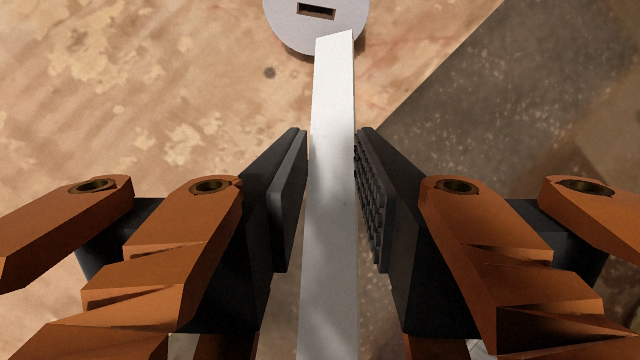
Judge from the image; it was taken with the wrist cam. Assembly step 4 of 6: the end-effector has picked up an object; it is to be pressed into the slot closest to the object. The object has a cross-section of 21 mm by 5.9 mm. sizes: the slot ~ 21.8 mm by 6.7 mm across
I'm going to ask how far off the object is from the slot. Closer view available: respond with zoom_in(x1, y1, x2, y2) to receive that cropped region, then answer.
zoom_in(250, 0, 440, 190)
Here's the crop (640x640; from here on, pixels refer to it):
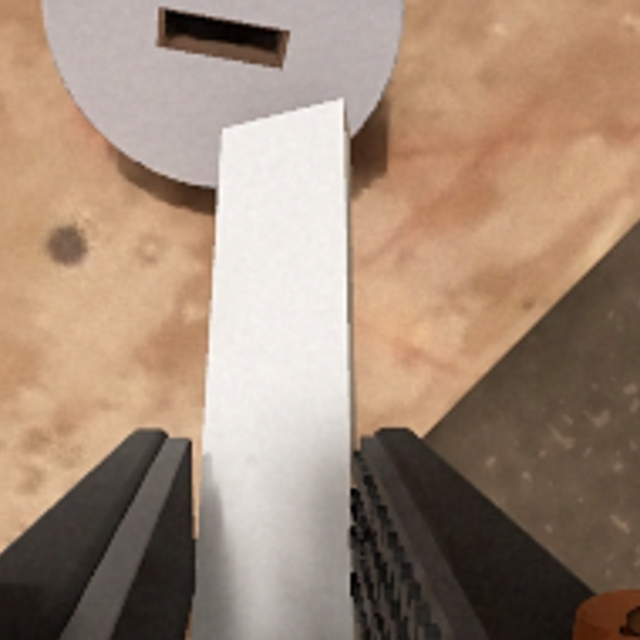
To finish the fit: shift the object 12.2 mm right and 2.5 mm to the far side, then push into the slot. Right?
No. That move goes the wrong way. Turn the object 26° clockwise, as seen from its tail end. Move the object 12.2 mm left and 2.5 mm to the far side. Then slide it straight in.
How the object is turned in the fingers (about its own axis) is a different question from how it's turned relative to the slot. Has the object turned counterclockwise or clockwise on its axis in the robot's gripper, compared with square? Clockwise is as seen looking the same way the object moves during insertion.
Counterclockwise
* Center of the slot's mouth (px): (222, 38)
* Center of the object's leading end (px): (285, 129)
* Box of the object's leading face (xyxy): [222, 98, 349, 158]
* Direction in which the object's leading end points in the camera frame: [0.04, -0.92, 0.40]
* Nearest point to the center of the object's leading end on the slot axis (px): (214, 137)
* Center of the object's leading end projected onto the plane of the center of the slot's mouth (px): (289, 29)
